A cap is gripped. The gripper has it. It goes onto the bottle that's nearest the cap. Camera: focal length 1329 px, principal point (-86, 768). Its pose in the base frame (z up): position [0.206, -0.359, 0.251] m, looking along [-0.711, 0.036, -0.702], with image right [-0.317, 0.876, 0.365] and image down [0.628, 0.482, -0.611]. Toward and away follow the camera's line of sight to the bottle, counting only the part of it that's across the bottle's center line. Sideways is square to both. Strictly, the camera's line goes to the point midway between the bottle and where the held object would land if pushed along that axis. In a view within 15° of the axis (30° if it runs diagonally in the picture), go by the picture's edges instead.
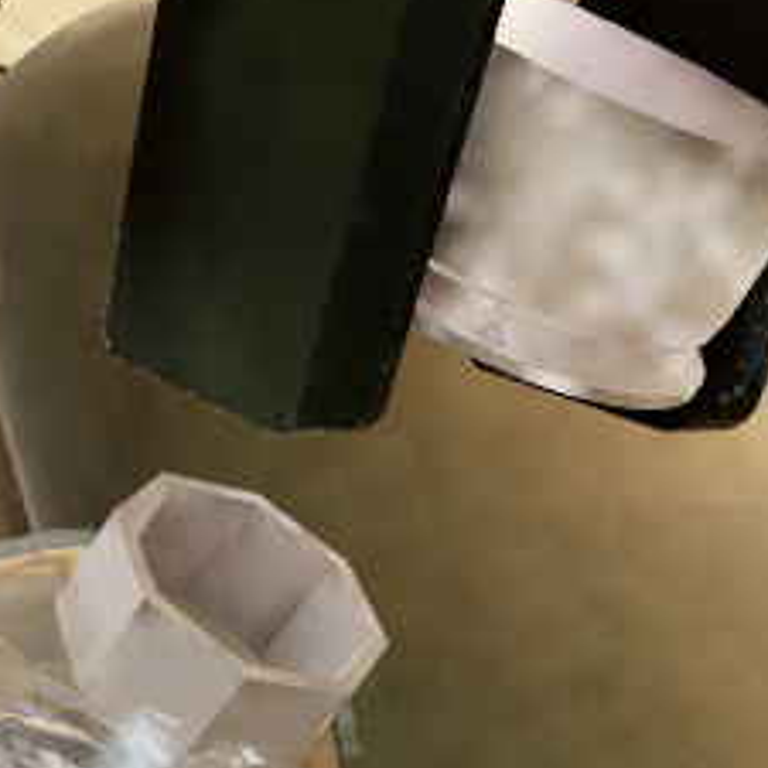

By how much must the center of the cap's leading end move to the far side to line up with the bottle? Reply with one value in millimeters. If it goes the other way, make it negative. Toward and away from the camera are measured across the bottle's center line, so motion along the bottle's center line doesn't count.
-0.7
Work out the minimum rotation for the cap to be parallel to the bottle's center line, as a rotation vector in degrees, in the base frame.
[-5, 2, 0]
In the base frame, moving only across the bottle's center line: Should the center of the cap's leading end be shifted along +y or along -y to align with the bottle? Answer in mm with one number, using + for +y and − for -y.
-0.1
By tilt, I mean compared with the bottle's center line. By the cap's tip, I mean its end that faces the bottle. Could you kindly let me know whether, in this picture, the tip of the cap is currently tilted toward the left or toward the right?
The tip is tilted toward the right.
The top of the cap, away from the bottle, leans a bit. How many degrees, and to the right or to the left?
6° to the left
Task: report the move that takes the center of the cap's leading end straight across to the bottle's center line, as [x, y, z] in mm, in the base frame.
[0.7, -0.1, 0.0]
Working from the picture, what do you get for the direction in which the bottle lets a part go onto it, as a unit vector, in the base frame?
[0.00, 0.00, -1.00]
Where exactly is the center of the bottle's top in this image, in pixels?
(252, 578)
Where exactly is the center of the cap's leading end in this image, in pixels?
(479, 280)
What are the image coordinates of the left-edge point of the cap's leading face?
(276, 175)
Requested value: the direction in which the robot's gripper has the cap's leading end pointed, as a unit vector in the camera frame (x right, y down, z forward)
[-0.29, 0.68, 0.67]
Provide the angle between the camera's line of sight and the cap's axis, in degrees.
75 degrees
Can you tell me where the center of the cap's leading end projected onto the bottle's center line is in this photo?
(477, 283)
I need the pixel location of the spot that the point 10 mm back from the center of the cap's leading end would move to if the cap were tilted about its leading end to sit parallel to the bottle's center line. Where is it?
(588, 137)
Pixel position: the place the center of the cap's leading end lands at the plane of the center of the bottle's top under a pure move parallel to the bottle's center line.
(254, 574)
